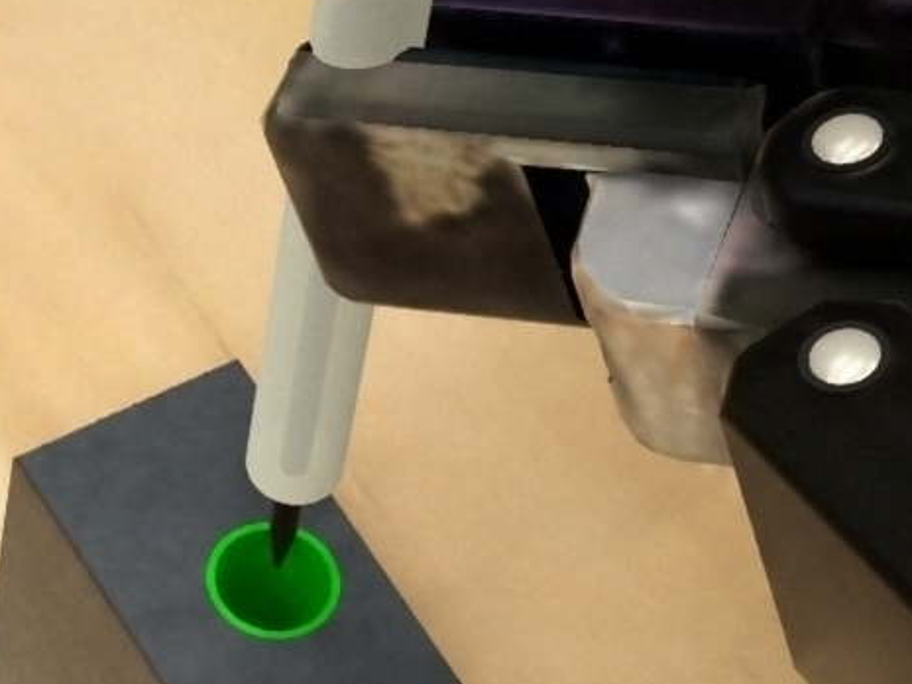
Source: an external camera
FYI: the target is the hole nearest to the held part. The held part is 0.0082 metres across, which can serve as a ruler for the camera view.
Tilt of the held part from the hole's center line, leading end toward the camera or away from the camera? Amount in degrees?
toward, 1 degree
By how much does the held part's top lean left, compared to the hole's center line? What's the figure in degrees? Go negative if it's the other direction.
3
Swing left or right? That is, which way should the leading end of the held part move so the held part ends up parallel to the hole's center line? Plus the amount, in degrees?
left, 3 degrees
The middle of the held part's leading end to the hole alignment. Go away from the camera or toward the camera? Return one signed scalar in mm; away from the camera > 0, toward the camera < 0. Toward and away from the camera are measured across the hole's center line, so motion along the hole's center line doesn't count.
0
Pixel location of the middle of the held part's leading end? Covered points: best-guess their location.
(277, 564)
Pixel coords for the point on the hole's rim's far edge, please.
(286, 531)
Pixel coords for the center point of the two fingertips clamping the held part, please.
(338, 123)
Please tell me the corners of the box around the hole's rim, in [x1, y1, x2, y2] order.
[214, 529, 331, 631]
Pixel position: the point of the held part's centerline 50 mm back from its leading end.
(334, 220)
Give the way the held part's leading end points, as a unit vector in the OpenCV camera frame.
[-0.02, 0.52, 0.85]
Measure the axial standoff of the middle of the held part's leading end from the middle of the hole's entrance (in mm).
2 mm
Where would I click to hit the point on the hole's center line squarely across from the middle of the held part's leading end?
(276, 567)
